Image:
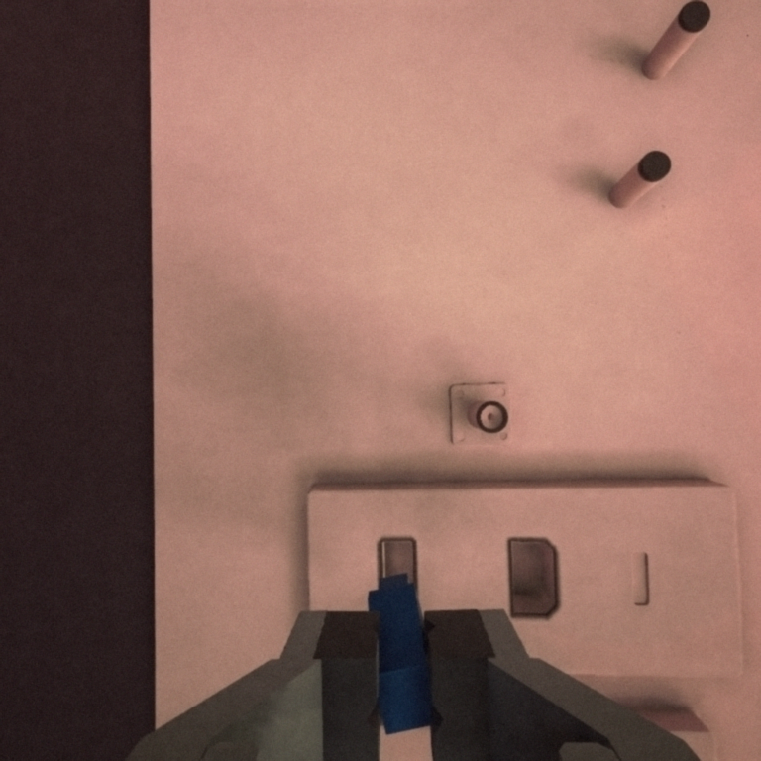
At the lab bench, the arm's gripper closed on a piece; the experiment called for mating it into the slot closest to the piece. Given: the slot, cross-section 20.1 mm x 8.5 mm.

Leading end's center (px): (403, 615)
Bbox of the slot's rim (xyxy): [382, 541, 414, 614]
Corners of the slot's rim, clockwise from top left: (382, 541), (412, 541), (414, 614), (384, 614)
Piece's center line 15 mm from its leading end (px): (404, 656)
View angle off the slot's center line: 23°
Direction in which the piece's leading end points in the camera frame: [0.03, 0.04, 1.00]
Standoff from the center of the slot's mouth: 26.4 mm
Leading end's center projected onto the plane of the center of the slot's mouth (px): (403, 566)
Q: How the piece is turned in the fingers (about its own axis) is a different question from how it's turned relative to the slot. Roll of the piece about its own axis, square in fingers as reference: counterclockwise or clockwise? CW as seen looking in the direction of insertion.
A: Counterclockwise
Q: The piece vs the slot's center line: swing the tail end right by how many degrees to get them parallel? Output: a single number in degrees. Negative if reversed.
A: -1
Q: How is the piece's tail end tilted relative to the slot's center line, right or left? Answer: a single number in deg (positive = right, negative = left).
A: 1
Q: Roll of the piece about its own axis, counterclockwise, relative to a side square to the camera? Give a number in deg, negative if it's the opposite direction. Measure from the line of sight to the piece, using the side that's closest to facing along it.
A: 12
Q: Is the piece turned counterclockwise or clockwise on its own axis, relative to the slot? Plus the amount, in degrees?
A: 13° counterclockwise
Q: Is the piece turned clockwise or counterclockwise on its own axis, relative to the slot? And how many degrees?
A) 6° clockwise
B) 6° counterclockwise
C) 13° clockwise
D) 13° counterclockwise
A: D
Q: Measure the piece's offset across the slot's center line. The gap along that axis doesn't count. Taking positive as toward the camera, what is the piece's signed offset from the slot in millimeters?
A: +3.3 mm
